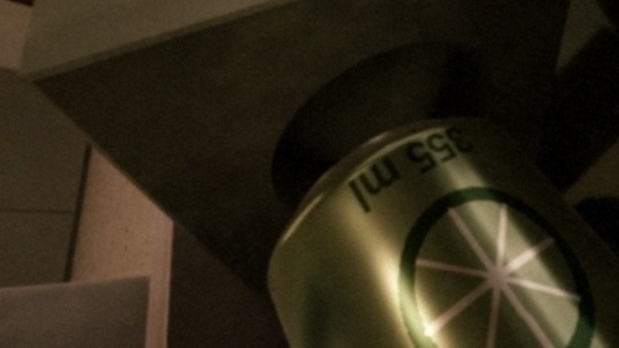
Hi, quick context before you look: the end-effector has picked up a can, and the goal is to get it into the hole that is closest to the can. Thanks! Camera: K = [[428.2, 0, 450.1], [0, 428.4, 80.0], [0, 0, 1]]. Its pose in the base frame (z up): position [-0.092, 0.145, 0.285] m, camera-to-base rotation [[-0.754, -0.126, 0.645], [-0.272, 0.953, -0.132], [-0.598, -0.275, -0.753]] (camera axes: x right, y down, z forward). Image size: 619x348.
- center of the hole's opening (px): (400, 141)
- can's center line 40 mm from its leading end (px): (477, 333)
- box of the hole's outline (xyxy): [271, 41, 501, 220]
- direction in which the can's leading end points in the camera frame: [-0.56, -0.65, 0.51]
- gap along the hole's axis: 11.3 mm
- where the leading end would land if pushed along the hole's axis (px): (368, 153)
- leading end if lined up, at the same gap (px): (417, 171)
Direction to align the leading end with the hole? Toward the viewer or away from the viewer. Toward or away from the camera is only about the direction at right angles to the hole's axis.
away
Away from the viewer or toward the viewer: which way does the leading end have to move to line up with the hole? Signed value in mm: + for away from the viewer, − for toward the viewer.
2.3
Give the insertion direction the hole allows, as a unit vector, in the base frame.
[0.84, -0.54, 0.00]
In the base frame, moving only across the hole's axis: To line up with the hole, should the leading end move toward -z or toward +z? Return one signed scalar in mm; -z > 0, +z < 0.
6.8
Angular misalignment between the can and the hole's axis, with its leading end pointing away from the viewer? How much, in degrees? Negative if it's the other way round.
-6
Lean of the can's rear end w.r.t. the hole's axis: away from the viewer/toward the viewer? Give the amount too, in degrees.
away, 6°
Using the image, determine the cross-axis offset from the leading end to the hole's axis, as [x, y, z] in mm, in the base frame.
[-3.5, -5.4, -6.8]
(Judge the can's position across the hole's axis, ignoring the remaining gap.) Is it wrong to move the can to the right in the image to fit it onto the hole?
No
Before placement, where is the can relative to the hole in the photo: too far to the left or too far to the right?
It's too far to the left.
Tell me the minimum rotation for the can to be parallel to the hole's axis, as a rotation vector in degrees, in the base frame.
[4, 6, 0]
